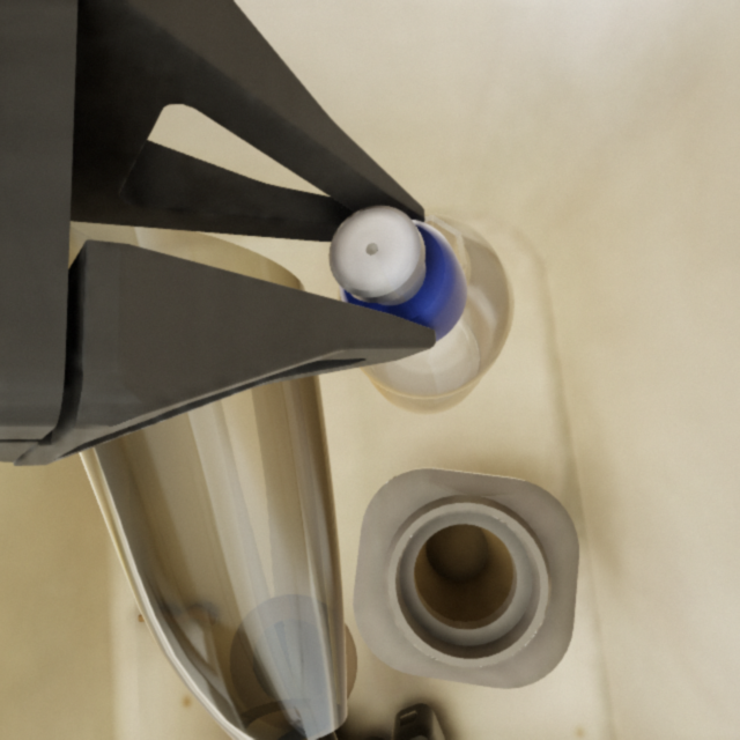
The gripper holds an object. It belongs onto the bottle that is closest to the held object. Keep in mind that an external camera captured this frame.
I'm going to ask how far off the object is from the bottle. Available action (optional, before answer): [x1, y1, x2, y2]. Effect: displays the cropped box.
[300, 190, 550, 440]
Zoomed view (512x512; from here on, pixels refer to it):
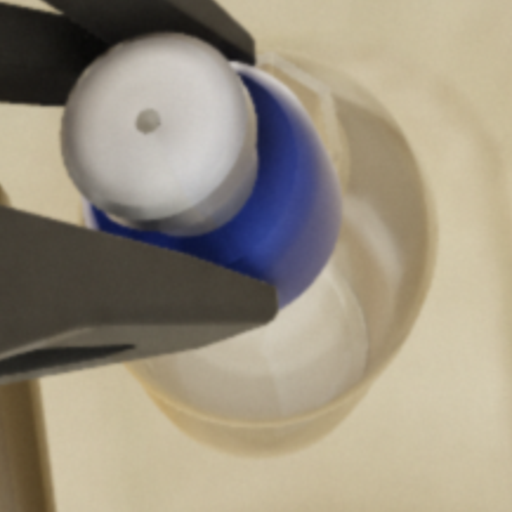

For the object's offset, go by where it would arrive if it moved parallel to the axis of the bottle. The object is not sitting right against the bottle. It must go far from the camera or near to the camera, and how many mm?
Far from the camera, by 10.0 mm.

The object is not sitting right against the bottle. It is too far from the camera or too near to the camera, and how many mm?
Too near to the camera, by 10.0 mm.

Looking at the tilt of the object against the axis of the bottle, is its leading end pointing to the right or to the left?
right

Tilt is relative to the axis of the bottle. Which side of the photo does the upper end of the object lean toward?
The left.

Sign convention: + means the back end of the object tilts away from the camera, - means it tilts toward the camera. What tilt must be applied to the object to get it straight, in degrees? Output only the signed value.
-4

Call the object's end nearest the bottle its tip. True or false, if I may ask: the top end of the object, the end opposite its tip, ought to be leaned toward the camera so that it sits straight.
True

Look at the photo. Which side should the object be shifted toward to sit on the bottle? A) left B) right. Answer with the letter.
B

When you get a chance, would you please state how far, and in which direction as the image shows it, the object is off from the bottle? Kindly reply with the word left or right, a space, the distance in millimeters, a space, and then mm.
left 3.4 mm
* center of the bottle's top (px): (254, 136)
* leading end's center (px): (228, 213)
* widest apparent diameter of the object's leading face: 231 px
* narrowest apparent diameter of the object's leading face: 211 px
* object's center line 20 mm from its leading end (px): (178, 156)
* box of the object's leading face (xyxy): [120, 104, 342, 325]
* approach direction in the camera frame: [0.09, 0.12, 0.99]
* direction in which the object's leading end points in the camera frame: [0.31, 0.17, 0.93]
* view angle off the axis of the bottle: 17°
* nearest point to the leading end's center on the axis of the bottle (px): (253, 127)
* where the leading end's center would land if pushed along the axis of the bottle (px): (229, 220)
